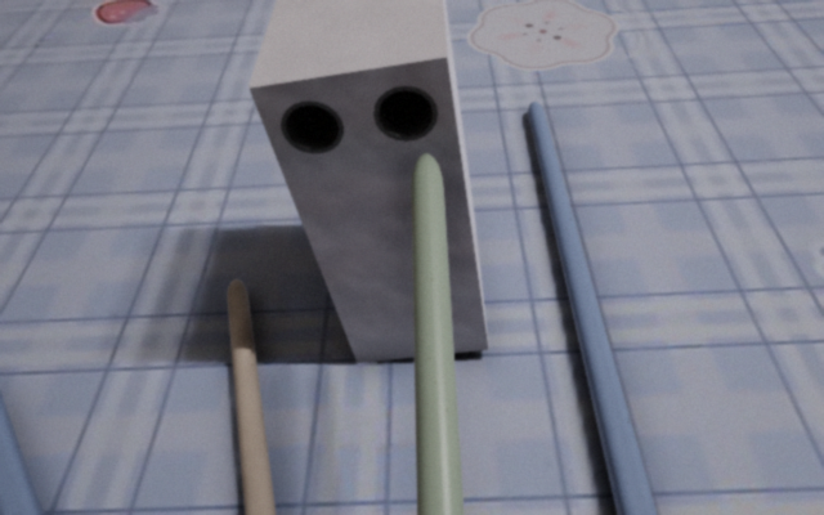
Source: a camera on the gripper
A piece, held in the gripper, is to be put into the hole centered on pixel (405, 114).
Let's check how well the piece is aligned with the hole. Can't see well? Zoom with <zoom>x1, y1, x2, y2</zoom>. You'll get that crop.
<zoom>300, 0, 570, 270</zoom>
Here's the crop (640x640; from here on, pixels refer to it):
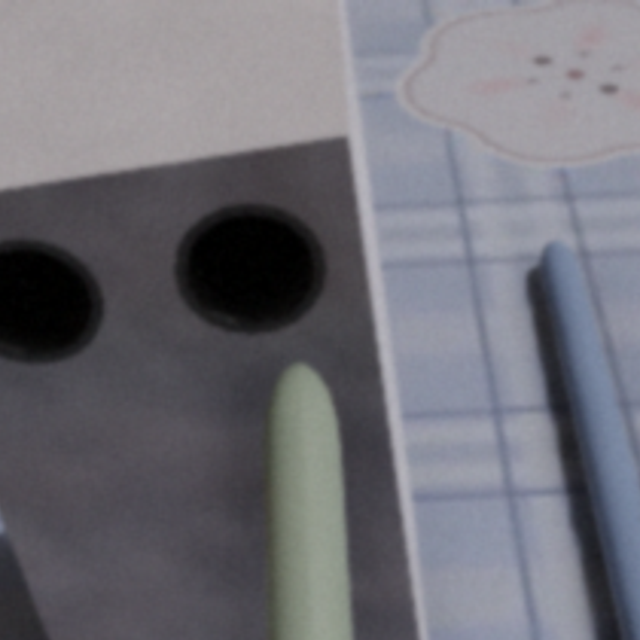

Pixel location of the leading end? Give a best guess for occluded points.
(298, 367)

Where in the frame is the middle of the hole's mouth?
(250, 271)

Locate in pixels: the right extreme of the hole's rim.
(314, 270)

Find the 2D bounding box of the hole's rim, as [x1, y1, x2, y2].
[186, 214, 314, 324]

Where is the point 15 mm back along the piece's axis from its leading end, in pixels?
(305, 545)

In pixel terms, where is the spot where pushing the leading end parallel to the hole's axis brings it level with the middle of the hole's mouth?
(298, 354)

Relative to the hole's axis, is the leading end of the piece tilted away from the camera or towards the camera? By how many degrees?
Towards, 14 degrees

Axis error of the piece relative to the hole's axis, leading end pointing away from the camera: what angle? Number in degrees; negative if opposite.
-14

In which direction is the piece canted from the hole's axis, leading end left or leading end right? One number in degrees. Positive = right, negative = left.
-1

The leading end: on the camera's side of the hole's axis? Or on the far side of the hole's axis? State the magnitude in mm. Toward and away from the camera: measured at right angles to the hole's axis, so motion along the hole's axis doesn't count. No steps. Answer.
Far side, 7 mm

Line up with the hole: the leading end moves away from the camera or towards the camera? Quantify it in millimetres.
Towards, 7 mm
